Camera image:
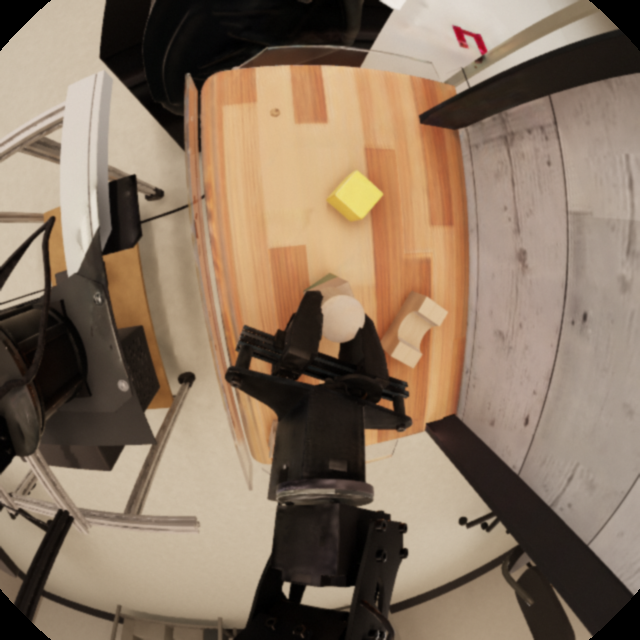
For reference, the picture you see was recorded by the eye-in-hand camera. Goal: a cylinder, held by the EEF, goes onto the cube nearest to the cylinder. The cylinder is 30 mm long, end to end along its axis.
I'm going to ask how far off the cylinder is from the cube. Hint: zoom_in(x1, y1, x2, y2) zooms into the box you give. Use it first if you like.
zoom_in(250, 260, 370, 380)
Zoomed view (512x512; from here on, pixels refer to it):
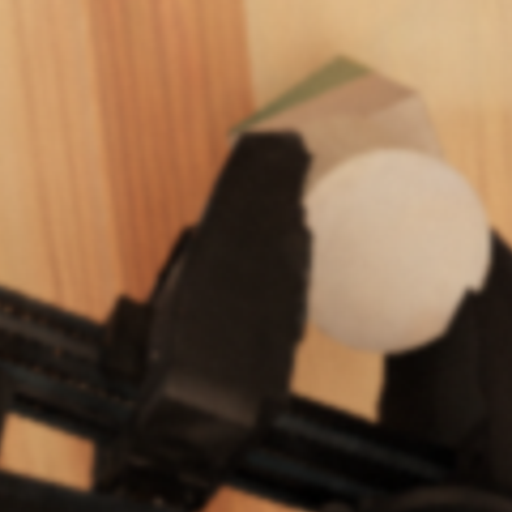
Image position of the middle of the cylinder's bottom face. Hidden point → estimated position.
x=340, y=204
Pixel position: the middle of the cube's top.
x=373, y=215
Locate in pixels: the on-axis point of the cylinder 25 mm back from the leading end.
x=381, y=244
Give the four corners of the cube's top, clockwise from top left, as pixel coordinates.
x=251, y=169, x=421, y=91, x=487, y=259, x=325, y=335
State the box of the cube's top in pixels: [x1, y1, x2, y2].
[251, 91, 487, 335]
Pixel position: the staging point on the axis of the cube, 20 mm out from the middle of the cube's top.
x=407, y=247
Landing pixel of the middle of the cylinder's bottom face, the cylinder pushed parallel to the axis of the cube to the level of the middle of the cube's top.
x=338, y=202
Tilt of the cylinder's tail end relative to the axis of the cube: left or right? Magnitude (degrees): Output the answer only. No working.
Right, 1 degree
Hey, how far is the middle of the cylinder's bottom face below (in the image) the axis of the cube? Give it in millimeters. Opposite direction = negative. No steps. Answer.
-2.3
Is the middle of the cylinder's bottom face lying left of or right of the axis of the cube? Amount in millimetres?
Left, 5.6 mm
